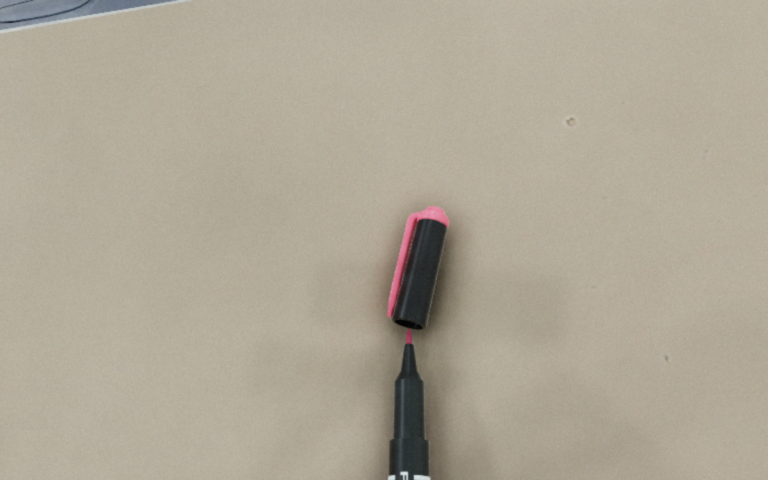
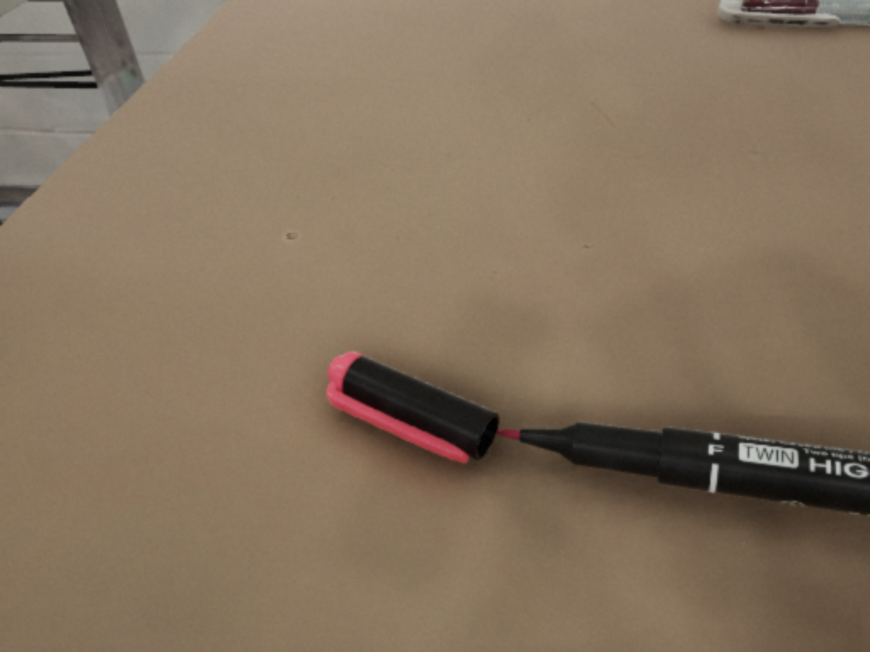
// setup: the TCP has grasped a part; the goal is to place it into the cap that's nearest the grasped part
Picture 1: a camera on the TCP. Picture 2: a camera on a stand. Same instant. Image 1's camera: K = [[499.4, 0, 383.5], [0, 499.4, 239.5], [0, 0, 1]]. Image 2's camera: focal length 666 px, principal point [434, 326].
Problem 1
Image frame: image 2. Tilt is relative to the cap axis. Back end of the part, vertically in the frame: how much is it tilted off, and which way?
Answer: 16°, up
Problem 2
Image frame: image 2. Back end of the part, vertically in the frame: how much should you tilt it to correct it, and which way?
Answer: 16°, down
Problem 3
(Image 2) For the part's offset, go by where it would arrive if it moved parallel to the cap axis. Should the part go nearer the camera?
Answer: No
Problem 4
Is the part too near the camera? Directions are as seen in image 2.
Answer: Yes
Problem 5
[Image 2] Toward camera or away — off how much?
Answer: 1.4 mm toward the camera.
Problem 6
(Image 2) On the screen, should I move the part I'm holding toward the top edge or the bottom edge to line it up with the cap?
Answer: bottom
